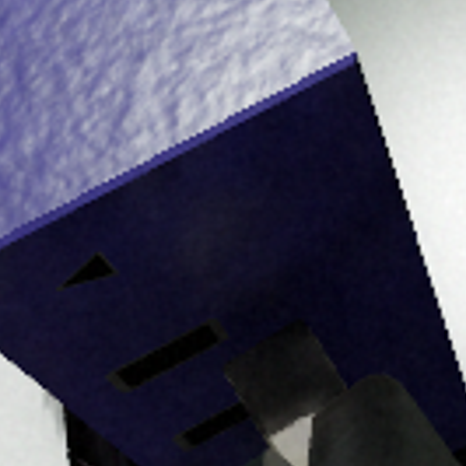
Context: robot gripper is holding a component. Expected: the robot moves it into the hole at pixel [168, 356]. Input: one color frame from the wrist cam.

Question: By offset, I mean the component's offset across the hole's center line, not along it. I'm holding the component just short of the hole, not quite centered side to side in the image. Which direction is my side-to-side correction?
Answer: Leftward.
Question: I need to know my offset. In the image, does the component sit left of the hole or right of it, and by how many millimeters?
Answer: Right of it, 7.2 mm
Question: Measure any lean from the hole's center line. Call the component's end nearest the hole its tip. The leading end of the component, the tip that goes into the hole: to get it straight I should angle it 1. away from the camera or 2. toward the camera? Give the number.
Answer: 1
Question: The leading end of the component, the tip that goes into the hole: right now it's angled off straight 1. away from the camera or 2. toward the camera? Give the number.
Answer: 2
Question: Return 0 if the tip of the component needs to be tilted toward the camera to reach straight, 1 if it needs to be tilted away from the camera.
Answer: 1
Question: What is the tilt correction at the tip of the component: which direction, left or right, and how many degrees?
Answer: Right, 5°
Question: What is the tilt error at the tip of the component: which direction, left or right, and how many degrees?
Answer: Left, 5°
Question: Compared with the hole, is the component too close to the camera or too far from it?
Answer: Too close
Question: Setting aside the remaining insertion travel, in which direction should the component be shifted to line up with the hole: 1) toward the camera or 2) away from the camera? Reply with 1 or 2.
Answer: 2
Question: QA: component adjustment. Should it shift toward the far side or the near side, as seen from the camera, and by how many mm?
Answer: Far side, 1.4 mm
